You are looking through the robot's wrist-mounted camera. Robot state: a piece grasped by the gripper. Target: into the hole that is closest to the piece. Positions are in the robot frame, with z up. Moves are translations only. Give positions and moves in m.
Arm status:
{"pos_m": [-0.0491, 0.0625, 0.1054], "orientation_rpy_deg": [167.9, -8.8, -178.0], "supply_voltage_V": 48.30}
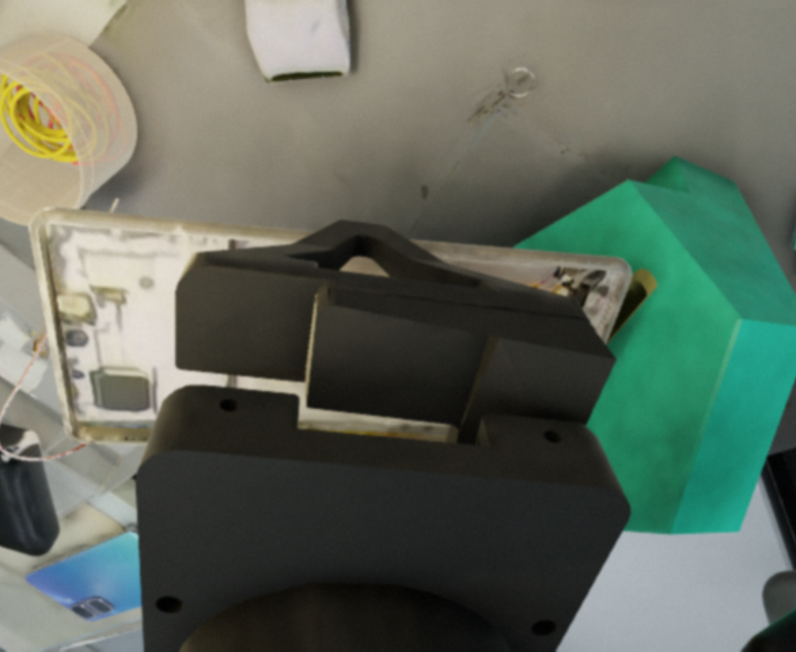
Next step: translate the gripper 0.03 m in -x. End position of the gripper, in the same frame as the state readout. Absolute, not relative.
[-0.0791, 0.0625, 0.1054]
